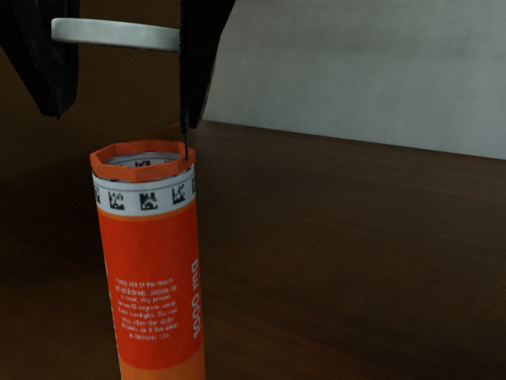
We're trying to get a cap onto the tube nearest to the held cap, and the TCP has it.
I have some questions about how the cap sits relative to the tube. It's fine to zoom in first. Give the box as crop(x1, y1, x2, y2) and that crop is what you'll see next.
crop(40, 0, 240, 200)
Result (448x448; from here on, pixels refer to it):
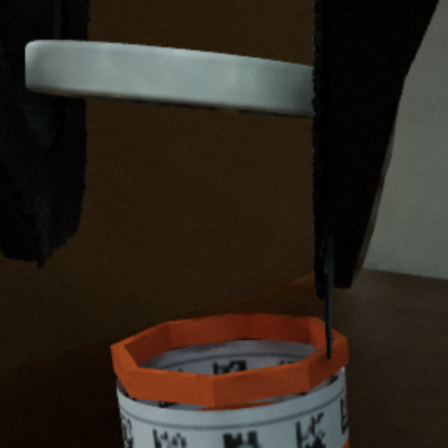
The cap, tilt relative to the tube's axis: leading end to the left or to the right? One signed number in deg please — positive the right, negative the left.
-6.9
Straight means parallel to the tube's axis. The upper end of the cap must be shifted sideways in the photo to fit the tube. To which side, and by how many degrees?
Left, 6.9°
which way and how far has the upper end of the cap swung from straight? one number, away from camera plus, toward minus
+5.3°
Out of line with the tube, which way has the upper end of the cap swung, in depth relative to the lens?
Away from the lens
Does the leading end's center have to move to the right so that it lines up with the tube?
yes
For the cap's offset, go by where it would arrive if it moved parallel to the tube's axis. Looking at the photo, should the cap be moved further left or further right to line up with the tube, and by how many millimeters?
Further right, 1.8 mm
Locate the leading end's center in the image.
[190, 106]
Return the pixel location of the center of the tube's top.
[229, 342]
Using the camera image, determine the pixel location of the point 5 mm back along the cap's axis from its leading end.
[191, 60]
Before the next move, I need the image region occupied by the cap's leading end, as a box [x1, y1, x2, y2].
[26, 90, 342, 120]
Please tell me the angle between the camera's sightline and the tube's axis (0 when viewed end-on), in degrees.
73.8
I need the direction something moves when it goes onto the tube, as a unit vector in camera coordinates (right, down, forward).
[0.01, 0.93, 0.36]
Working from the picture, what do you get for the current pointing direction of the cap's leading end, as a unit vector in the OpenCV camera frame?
[-0.09, 0.96, 0.25]
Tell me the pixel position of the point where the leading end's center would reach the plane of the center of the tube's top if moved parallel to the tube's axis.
[215, 346]
